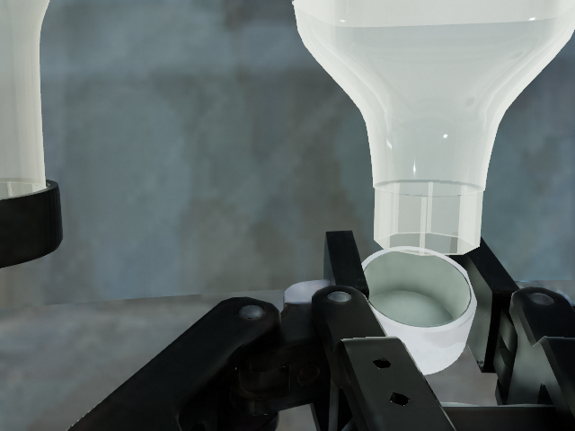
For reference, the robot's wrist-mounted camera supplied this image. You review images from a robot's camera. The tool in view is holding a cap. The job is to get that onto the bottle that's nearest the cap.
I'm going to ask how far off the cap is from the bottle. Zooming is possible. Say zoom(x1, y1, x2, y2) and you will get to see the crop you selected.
zoom(290, 200, 480, 390)
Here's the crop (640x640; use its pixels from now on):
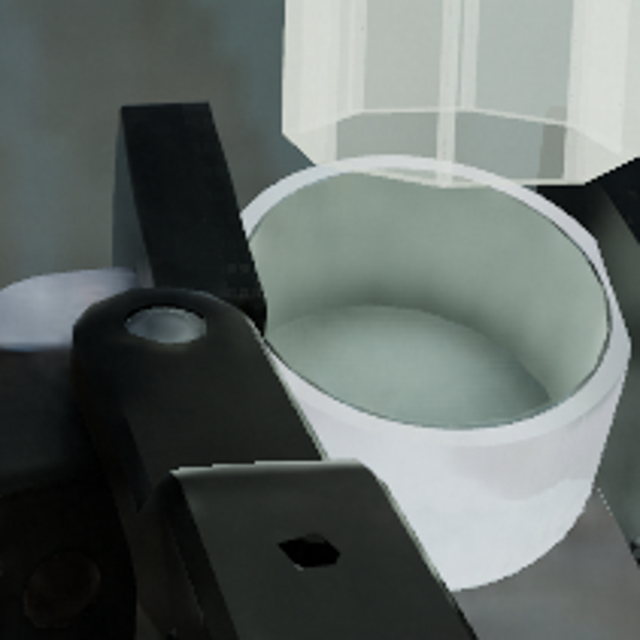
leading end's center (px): (423, 289)
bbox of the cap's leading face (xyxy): [217, 155, 633, 446]
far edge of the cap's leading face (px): (440, 158)
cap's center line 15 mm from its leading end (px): (395, 426)
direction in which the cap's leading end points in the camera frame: [0.01, -0.79, -0.62]
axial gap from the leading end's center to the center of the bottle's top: 11 mm
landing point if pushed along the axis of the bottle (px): (430, 140)
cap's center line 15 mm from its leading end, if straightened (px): (414, 480)

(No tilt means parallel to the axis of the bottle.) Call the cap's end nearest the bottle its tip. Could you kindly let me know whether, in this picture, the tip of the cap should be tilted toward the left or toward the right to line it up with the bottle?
The tip should be tilted toward the left.

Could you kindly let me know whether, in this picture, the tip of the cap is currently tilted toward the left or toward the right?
The tip is tilted toward the right.

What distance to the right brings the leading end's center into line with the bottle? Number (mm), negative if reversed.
2

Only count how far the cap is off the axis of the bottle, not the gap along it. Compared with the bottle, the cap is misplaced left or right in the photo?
Left

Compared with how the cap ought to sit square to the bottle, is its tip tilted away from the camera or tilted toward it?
Toward it

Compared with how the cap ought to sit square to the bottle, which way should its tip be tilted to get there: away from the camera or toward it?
Away from the camera

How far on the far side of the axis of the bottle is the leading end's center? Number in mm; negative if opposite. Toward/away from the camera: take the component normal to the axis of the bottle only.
1
